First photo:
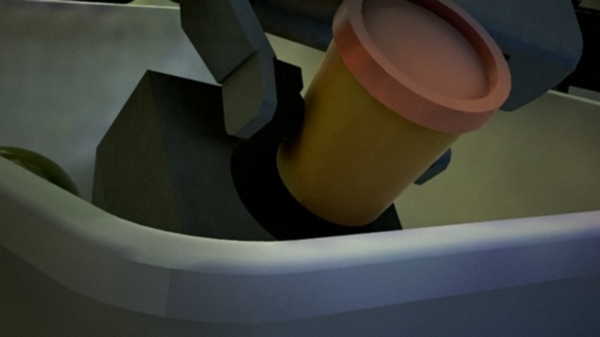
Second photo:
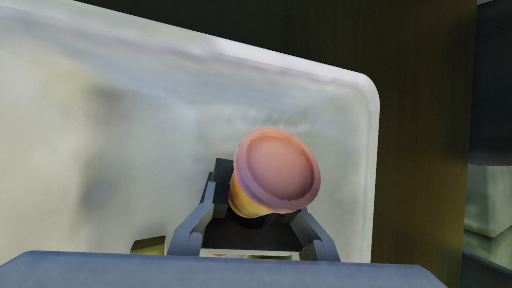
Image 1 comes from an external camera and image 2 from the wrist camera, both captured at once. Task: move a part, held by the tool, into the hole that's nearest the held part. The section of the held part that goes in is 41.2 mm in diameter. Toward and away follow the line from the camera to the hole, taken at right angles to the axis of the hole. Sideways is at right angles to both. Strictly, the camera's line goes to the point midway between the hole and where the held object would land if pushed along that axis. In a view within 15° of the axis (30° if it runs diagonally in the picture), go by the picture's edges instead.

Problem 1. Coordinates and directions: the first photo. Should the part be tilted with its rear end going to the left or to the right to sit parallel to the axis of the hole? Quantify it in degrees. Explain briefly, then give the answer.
Leading end at (330, 178)
50 mm back along its center line: (421, 55)
If it were straight, that would be at (431, 60)
The difference has a component of 11.1 px to the left
At about 3.87 px/mm, that's 11.1 / 3.87 = 2.9 mm
Its rear end leans asin(2.9 / 50) = 3° that way, so its leading end points to the right
Answer: 3° right
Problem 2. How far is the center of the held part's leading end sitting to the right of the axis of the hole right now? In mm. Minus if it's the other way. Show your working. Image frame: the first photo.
Leading end at (330, 178), hole at (303, 191)
Gap along the axis ≈ 7.2 mm
Pushed straight in, it lands at (317, 193)
Its miss has a component of 12.2 px to the right
Scale that way ≈ 3.49 px/mm
Offset = 12.2 / 3.49 = 3.5 mm
Answer: 3.5
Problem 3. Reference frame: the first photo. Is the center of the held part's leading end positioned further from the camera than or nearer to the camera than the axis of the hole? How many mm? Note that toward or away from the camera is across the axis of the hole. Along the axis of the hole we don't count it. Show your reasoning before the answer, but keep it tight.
The first photo: leading end at (330, 178), hole at (303, 191)
The second photo: leading end at (248, 194), hole at (252, 197)
Let g be the gap along the axis, d the offset away from the first photo's camera, and s the offset to the right in the first photo
s ≈ 3.5 mm
In the first photo it looks 8.0 mm out along the axis: 0.79 g + 0.62 d = 8.0
In the second photo it looks 0.0 mm out along the axis: 0.43 g - 0.9 d + 0.09 s = 0.0
Solving: g = 7.2 mm, d = 3.8 mm
Answer: 3.8 mm further
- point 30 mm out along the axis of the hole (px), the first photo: (359, 124)
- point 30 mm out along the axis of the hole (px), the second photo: (265, 183)
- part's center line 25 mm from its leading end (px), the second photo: (260, 182)
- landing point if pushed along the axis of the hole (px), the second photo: (246, 197)
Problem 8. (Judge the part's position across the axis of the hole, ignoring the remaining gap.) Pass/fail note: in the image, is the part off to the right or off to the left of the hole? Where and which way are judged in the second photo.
Off to the left
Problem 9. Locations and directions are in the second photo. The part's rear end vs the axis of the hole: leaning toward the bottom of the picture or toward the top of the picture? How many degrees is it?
1° down
